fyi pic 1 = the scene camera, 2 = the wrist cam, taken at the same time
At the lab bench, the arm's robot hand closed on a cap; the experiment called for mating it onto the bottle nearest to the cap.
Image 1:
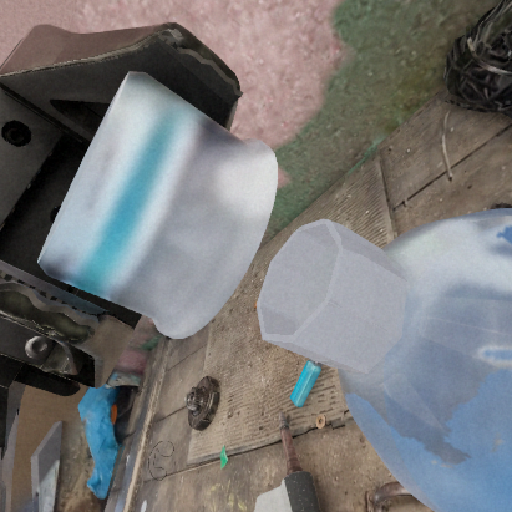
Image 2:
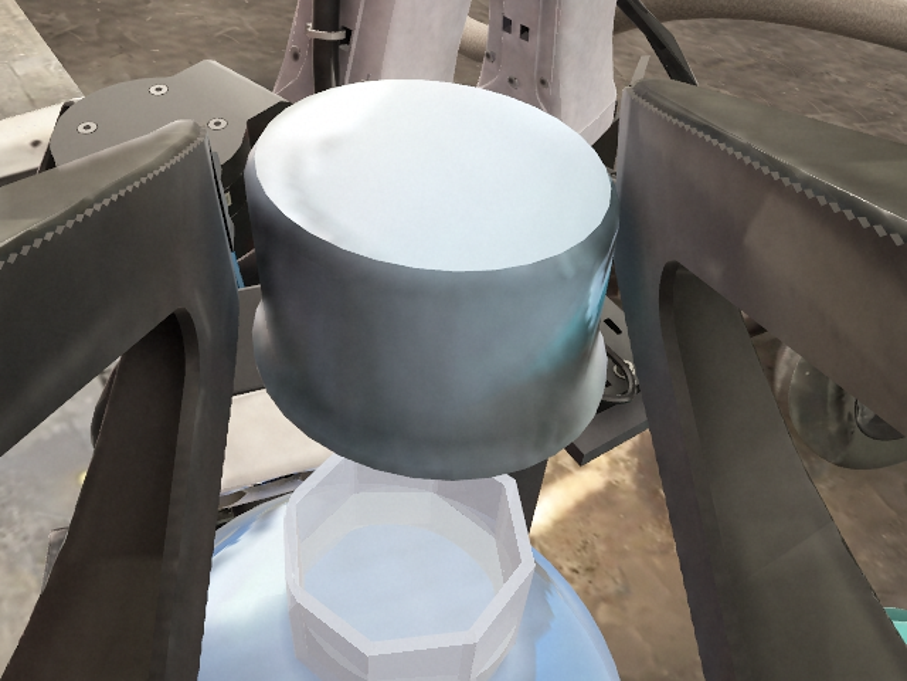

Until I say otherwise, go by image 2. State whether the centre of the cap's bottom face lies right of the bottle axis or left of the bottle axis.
Right

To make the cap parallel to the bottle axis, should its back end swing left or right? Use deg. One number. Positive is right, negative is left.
-1

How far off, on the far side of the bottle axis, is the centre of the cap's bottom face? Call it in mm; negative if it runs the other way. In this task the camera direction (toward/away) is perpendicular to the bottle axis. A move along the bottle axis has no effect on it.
8

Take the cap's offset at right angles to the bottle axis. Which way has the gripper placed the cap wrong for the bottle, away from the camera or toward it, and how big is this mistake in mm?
Away from the camera, 8 mm.

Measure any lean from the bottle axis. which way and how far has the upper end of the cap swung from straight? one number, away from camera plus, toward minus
+4°

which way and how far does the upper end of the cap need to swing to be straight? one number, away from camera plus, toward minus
-4°
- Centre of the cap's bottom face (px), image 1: [211, 237]
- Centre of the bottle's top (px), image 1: [293, 279]
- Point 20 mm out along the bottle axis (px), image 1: [208, 238]
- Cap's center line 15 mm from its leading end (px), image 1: [122, 195]
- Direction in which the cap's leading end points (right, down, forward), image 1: [0.79, 0.38, 0.49]
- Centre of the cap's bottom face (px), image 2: [430, 346]
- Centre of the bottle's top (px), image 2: [409, 532]
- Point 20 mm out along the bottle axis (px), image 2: [417, 419]
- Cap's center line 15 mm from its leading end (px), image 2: [443, 220]
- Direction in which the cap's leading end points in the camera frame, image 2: [-0.09, 0.73, 0.68]
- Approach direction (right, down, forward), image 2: [-0.07, 0.68, 0.73]
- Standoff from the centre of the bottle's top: 22 mm
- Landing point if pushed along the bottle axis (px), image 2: [420, 475]
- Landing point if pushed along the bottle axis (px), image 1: [312, 287]
